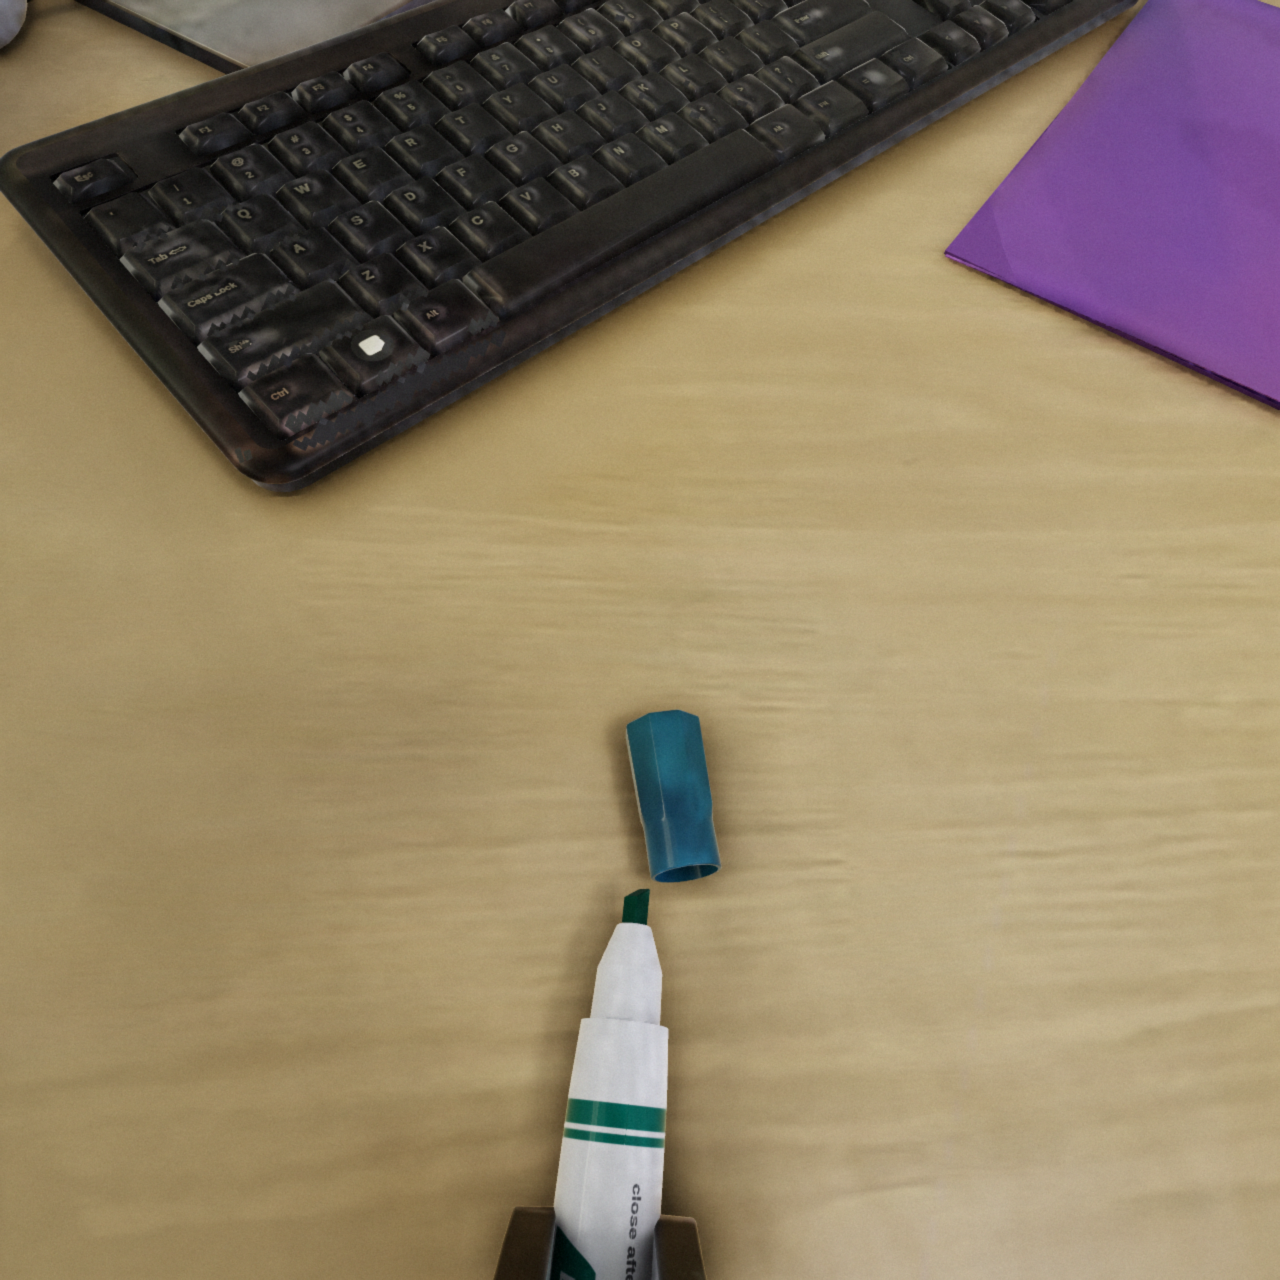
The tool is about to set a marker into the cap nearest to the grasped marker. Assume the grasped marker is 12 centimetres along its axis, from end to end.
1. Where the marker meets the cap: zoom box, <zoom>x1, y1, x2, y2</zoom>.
<zoom>490, 810, 770, 1090</zoom>
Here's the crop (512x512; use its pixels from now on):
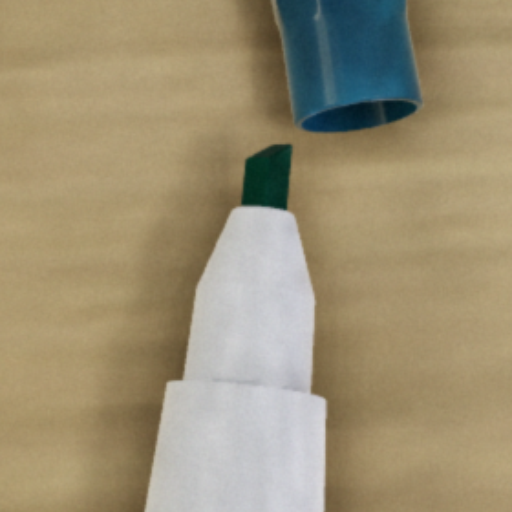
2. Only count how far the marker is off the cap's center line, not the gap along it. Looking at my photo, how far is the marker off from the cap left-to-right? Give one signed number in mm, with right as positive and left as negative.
-9.4 mm
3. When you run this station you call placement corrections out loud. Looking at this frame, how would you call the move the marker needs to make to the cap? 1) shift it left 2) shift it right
2
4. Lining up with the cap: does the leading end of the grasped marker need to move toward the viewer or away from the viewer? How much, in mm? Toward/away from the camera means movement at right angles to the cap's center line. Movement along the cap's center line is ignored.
6.3 mm away
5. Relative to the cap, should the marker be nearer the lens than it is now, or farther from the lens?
Farther
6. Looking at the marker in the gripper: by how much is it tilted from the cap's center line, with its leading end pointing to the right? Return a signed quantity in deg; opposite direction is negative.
13
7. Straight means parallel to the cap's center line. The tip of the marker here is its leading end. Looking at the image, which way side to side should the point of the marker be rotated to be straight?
Left
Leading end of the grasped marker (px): (274, 141)
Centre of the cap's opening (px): (359, 116)
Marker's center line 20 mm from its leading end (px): (255, 343)
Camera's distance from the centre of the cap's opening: 17.4 cm
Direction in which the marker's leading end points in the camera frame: [0.10, -0.86, 0.49]
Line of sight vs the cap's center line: 78 degrees
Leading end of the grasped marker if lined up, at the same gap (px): (363, 139)
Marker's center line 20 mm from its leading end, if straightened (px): (303, 342)
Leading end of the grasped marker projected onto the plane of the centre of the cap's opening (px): (271, 117)
